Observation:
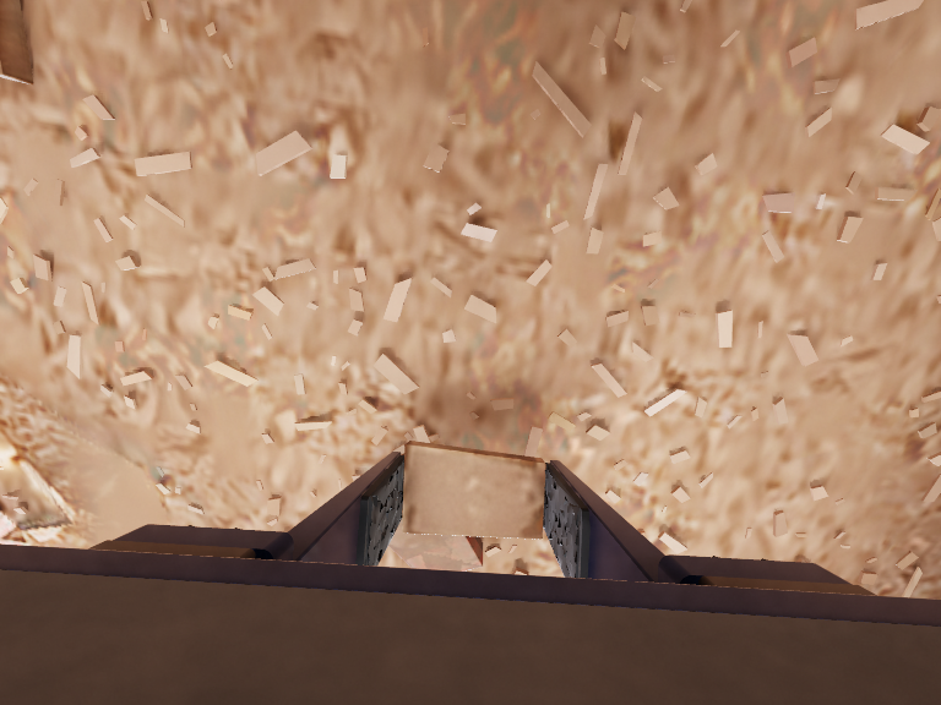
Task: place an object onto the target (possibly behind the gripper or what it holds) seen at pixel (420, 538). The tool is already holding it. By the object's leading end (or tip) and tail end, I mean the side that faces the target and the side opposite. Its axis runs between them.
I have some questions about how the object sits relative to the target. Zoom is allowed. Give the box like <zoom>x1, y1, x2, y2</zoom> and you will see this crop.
<zoom>260, 240, 680, 660</zoom>
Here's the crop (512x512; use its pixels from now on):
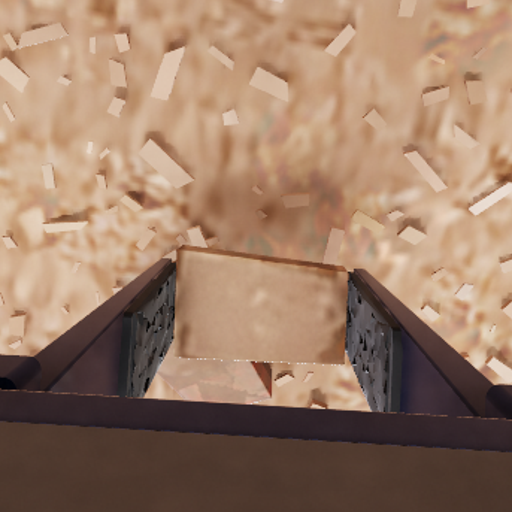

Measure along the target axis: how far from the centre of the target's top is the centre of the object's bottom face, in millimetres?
5.9 mm

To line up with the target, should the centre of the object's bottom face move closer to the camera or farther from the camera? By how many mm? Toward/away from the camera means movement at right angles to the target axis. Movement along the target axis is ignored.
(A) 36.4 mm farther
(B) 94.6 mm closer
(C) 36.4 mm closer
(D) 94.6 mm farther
A

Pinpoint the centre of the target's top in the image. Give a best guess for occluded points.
(196, 363)

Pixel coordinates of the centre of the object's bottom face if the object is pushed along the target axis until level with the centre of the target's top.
(261, 288)

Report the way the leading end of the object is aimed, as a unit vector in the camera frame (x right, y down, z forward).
[0.02, 0.07, 1.00]

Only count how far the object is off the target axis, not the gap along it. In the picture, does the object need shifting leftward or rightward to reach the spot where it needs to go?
It needs shifting leftward.

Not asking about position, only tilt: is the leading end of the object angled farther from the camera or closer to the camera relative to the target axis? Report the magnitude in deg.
Farther, 21°

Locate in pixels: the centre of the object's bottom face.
(261, 299)
